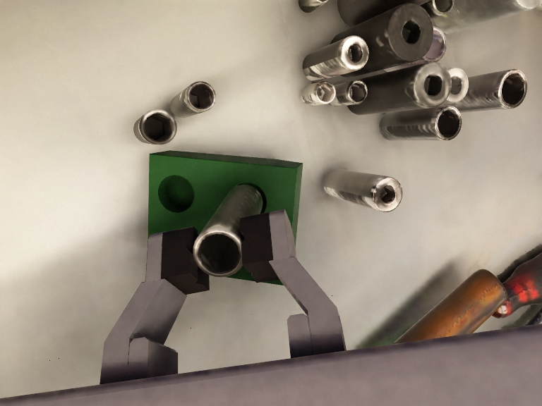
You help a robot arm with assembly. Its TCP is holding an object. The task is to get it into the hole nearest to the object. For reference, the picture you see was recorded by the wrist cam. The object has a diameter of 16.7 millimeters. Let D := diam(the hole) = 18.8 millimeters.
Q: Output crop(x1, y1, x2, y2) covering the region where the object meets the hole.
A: crop(160, 150, 280, 270)
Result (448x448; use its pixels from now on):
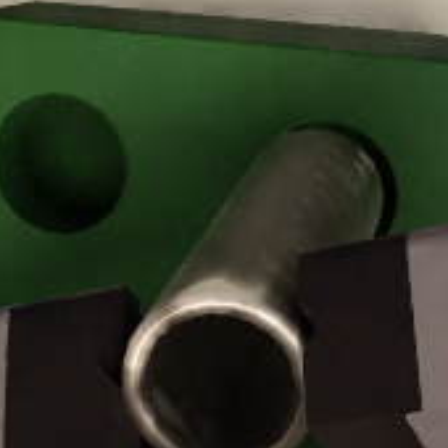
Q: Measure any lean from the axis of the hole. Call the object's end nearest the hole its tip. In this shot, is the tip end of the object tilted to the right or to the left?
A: It's tilted to the left.
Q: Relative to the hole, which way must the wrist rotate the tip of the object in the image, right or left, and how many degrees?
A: Right, 7 degrees
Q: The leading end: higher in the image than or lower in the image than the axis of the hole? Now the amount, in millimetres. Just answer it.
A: 1.9 mm higher
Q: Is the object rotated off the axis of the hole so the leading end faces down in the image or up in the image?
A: up
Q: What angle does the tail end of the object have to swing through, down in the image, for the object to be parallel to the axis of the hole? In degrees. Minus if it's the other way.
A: -4
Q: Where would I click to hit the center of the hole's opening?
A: (325, 194)
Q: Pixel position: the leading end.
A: (315, 194)
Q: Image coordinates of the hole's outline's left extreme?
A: (254, 191)
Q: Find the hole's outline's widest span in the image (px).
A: 147
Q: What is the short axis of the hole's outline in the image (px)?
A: 140
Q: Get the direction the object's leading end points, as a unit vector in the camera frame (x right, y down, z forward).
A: [0.07, -0.26, 0.96]
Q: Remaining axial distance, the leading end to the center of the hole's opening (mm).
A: 10.2 mm
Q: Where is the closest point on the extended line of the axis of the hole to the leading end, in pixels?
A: (305, 209)
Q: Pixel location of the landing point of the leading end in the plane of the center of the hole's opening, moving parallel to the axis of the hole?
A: (334, 179)
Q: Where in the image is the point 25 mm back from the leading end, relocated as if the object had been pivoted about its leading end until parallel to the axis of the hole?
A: (257, 237)
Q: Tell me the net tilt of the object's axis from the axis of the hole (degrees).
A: 8
